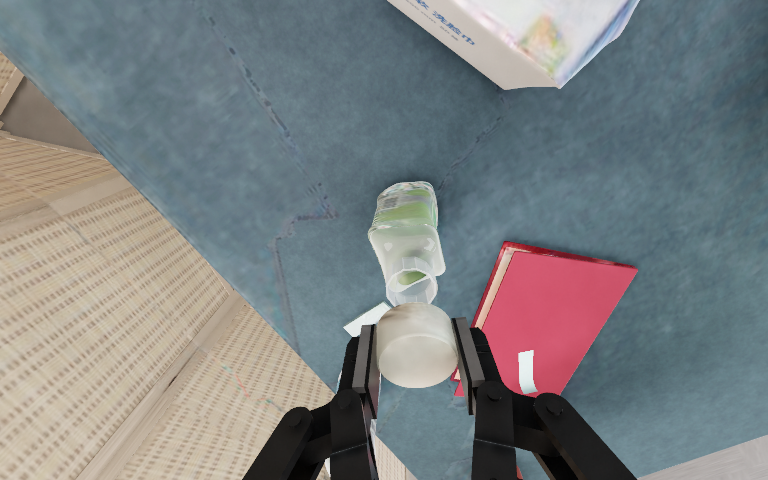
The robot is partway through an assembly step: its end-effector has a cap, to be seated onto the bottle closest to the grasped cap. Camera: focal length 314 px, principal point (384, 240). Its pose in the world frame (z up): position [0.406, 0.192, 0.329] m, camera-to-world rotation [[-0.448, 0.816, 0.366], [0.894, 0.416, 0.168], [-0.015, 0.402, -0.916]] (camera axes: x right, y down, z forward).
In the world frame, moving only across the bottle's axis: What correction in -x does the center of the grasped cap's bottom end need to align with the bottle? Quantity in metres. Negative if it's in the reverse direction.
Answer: -0.0024
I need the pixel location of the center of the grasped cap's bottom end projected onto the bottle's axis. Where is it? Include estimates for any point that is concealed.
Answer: (416, 336)
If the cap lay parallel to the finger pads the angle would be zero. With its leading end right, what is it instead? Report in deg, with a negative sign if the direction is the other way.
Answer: -2
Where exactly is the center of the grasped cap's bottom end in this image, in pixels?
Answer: (414, 330)
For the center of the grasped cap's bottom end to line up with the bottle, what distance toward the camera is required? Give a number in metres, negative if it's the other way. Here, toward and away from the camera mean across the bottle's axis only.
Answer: -0.0036
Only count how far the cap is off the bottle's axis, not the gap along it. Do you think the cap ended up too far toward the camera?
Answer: Yes
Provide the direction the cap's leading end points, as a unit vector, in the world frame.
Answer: [-0.09, -0.07, -0.99]
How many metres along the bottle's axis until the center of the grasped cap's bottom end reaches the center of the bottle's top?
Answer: 0.0431 m
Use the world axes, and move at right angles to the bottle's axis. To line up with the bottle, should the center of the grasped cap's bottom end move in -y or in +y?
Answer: +y
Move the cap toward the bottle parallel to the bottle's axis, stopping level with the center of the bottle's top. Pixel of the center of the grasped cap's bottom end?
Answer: (409, 285)
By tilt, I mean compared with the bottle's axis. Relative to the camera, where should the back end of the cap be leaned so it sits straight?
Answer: Toward the camera
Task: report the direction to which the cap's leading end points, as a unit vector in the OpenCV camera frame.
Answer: [0.00, -0.50, 0.86]
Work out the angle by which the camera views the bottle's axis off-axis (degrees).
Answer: 33
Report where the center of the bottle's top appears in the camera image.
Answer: (411, 290)
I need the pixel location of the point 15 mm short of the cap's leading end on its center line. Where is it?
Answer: (416, 354)
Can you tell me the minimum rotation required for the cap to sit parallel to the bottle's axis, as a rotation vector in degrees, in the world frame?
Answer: [4, -5, 0]
